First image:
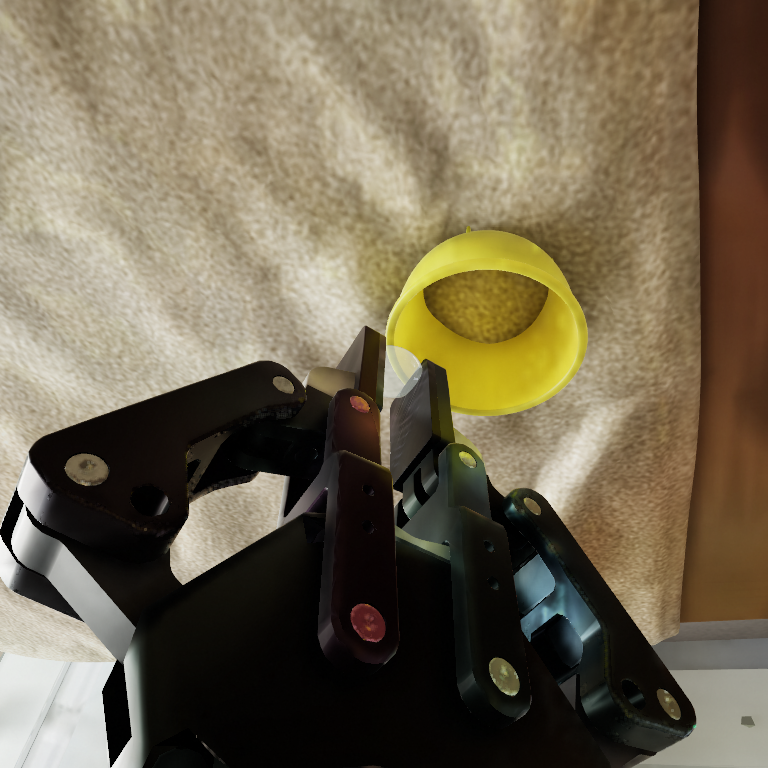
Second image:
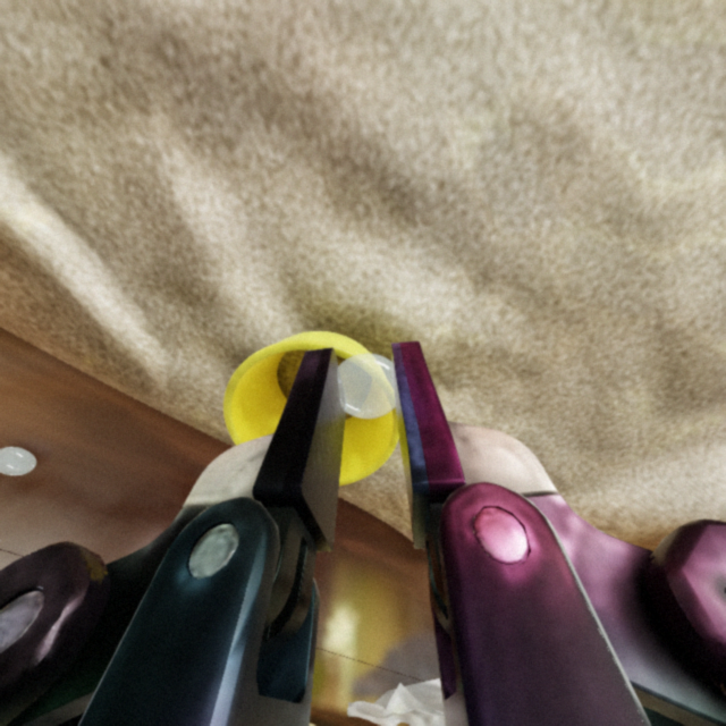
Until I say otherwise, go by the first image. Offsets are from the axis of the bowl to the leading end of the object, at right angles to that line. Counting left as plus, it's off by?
26.8 mm
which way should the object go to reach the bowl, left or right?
right
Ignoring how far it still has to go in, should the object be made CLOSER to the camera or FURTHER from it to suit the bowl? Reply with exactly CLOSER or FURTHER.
CLOSER
